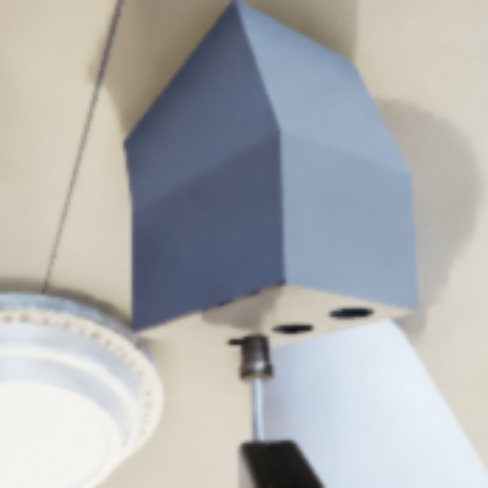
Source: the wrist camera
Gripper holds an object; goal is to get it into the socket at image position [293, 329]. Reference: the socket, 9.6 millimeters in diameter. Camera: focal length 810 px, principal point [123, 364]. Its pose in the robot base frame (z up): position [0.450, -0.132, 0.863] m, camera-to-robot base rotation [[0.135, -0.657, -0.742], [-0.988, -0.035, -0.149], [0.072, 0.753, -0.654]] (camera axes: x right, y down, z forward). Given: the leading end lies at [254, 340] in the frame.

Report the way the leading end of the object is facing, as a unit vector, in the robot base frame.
[0.36, -0.02, -0.93]
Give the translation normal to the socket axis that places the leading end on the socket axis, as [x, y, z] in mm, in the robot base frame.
[-0.5, -9.4, -0.3]
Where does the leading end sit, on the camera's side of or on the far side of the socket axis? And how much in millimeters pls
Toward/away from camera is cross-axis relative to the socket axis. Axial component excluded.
Hard to tell from this view: somewhere between 10 mm to the camera's side and 2 mm to the far side. A closer look or another angle would help.
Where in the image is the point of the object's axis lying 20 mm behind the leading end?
[259, 425]
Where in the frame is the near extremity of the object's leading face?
[254, 334]
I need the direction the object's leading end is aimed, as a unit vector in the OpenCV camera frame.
[0.00, -0.94, 0.34]
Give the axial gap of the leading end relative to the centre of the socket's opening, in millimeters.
3 mm
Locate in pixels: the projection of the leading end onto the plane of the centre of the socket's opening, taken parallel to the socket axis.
[254, 326]
